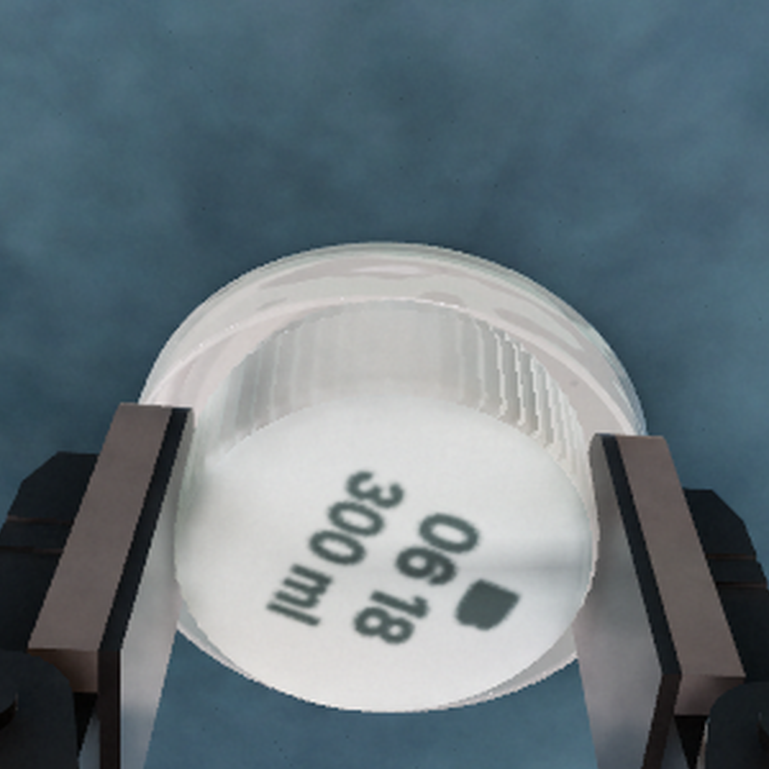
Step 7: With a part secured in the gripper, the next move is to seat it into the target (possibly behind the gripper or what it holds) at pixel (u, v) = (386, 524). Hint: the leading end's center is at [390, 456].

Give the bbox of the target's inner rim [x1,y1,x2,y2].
[122, 304, 644, 705]

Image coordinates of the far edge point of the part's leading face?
[373, 594]

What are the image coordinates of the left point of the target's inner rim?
[121, 494]

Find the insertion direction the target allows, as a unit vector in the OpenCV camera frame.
[0.00, -0.50, 0.86]

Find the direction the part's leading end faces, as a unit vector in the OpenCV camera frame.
[-0.07, -0.49, 0.87]

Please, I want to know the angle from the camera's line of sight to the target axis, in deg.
42

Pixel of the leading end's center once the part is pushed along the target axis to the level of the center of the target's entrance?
[392, 442]

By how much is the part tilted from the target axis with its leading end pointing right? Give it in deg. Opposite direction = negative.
-4

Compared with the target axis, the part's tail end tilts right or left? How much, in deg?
4° right

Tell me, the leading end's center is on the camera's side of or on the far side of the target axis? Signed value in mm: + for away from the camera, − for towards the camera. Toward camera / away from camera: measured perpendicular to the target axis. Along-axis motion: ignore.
-11.5

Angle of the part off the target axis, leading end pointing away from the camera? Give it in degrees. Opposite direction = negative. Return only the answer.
1

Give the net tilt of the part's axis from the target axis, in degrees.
4
